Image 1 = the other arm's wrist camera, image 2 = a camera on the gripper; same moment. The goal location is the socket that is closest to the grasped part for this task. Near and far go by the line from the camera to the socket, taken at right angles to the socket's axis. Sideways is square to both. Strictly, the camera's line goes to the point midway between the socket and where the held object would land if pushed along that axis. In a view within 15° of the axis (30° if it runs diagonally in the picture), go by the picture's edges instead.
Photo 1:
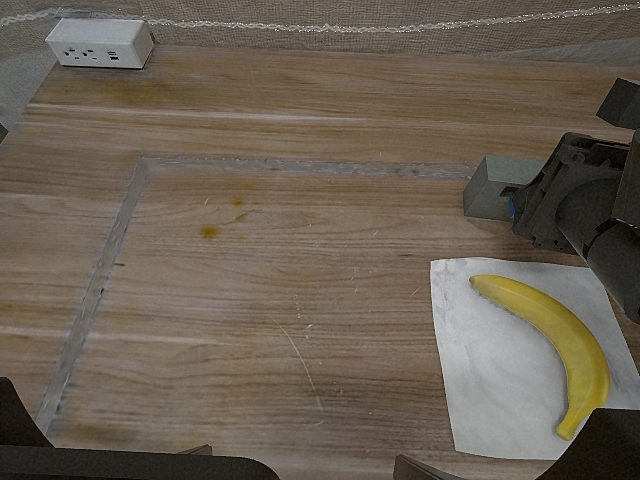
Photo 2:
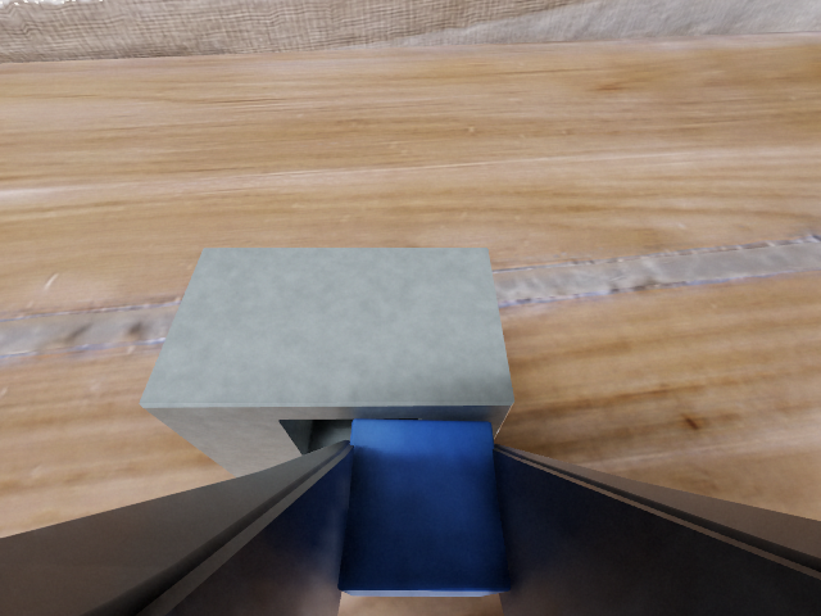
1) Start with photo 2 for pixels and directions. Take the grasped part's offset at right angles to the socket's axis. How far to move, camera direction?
3.1 mm away from the camera.
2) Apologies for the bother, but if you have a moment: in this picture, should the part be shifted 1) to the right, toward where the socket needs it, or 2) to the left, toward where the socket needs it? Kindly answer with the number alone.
2
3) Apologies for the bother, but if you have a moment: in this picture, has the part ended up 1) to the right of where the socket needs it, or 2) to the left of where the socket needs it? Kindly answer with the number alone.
1
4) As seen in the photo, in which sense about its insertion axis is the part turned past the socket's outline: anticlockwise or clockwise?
clockwise
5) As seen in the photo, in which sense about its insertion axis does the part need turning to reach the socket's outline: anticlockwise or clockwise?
anticlockwise
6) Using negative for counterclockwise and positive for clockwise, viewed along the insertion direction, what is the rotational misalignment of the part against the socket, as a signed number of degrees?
+2°
